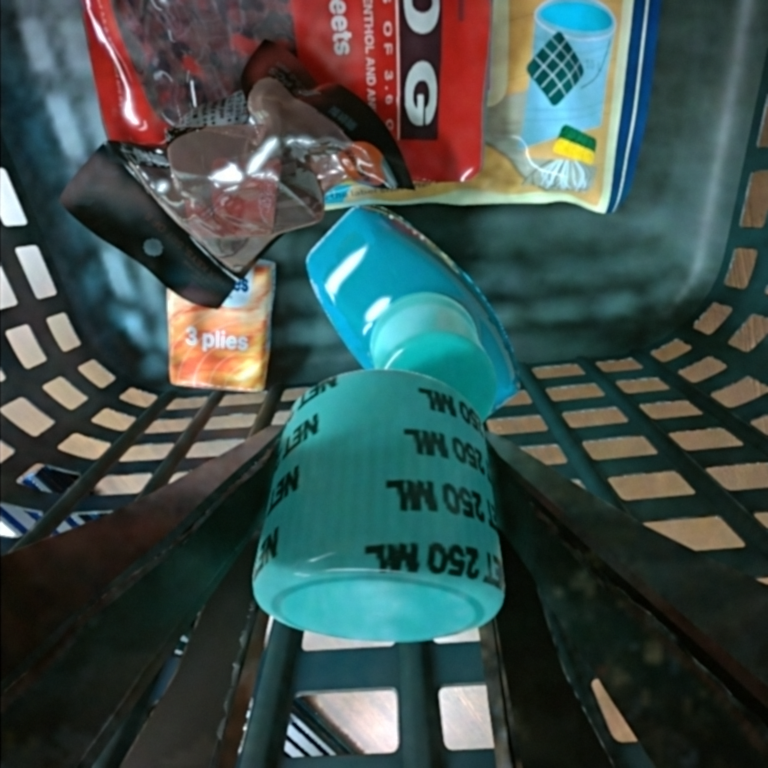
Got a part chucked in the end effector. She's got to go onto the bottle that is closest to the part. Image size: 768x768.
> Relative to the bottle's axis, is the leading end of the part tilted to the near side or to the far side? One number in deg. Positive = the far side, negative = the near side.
-21.1

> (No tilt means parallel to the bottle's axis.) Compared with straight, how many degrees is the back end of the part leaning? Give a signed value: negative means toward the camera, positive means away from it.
+21.1°

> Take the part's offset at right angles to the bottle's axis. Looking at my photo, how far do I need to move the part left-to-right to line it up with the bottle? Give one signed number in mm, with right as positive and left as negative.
+10.3 mm

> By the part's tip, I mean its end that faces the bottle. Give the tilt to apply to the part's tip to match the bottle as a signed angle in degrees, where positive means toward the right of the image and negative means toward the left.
-3.9°

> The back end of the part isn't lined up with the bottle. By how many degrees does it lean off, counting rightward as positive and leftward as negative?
-3.9°

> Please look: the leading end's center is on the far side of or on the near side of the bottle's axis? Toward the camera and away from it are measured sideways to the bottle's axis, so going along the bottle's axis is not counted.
far side

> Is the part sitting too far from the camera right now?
Yes

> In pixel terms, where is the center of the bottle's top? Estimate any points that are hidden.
[436, 394]

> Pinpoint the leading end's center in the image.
[384, 433]

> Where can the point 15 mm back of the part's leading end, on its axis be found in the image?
[381, 514]

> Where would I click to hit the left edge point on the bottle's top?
[374, 400]

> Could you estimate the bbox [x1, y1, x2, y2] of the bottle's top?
[374, 334, 498, 446]

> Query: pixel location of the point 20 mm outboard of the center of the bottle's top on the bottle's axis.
[450, 450]

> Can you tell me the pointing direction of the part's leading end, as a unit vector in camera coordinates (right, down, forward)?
[0.03, -0.71, 0.70]

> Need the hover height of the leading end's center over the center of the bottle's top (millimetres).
10.8

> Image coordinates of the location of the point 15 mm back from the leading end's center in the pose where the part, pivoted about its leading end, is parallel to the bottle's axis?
[383, 489]

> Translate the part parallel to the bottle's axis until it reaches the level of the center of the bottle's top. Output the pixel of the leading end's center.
[384, 405]
